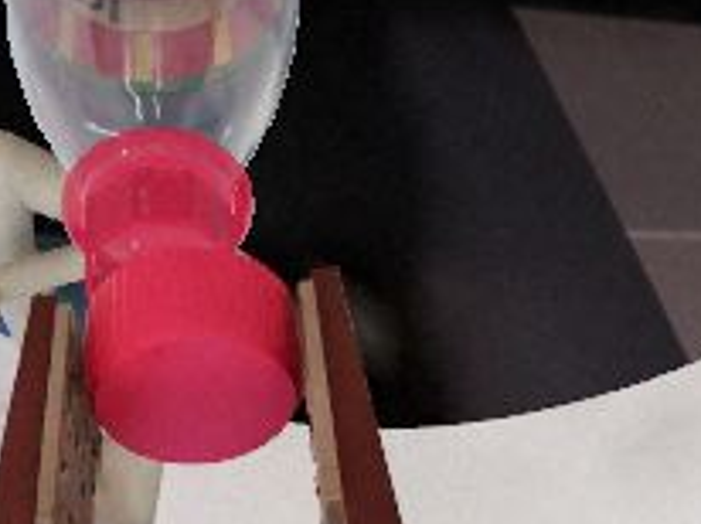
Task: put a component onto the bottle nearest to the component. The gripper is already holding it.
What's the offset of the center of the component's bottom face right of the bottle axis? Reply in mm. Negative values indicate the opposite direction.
4.4

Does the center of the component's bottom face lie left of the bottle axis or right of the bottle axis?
Right

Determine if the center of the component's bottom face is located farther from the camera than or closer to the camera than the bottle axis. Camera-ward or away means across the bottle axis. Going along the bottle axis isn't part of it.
Closer

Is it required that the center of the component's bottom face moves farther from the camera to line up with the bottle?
Yes

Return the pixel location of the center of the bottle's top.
[159, 275]

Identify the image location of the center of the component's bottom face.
[191, 322]

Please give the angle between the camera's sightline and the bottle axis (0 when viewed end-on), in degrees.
43

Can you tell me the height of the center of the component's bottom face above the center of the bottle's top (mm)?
14.0

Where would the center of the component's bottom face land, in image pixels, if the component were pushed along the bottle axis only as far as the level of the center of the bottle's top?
[187, 258]

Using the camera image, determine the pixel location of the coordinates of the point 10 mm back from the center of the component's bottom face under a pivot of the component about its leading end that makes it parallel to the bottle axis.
[194, 372]
